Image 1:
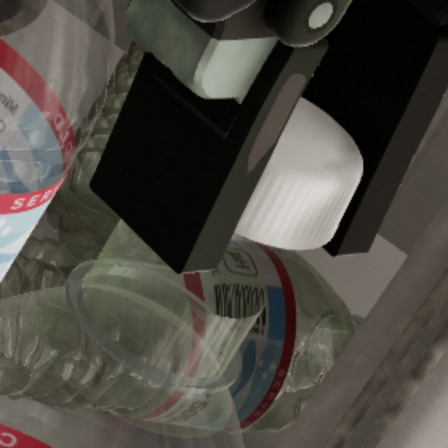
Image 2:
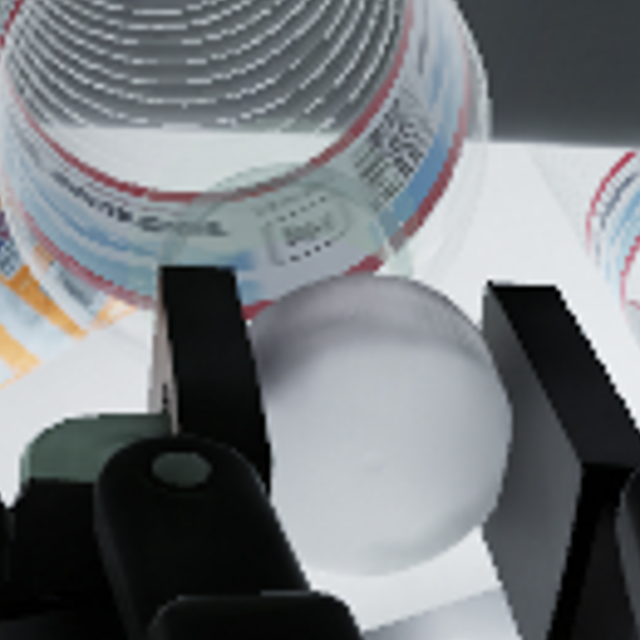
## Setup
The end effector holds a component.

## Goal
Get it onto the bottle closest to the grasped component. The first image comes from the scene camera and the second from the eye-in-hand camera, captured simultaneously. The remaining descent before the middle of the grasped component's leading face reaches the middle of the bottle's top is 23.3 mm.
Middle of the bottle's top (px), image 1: (156, 321)
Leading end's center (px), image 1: (247, 191)
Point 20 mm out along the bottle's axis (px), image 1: (223, 214)
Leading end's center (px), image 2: (356, 401)
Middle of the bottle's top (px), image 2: (284, 287)
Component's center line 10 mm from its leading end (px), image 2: (371, 456)
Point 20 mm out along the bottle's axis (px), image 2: (311, 390)
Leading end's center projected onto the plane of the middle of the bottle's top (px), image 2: (319, 279)
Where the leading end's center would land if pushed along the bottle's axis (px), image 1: (169, 314)
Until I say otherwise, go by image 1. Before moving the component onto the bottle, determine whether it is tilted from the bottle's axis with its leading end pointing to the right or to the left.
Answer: Right
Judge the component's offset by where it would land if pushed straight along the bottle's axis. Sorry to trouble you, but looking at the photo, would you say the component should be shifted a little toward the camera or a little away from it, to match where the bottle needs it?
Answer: toward
